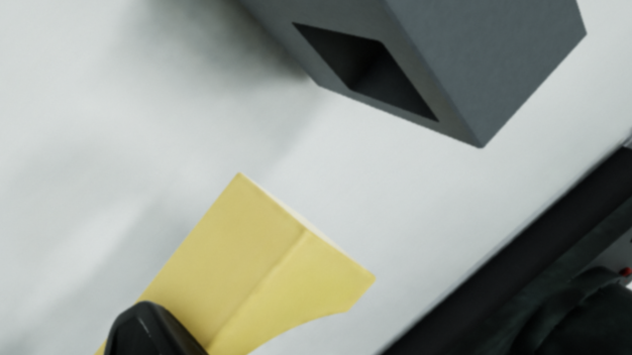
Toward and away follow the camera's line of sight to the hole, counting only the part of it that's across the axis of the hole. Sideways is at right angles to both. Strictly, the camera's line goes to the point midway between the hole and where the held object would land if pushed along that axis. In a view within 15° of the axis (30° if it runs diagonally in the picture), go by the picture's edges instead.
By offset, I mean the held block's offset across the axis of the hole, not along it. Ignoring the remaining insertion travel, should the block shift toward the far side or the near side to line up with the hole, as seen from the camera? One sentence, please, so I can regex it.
It should shift toward the far side.
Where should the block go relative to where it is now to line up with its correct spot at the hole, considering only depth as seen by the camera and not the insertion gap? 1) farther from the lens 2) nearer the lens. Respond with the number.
1
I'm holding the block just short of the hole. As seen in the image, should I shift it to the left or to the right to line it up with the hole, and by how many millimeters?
To the left, 11 mm
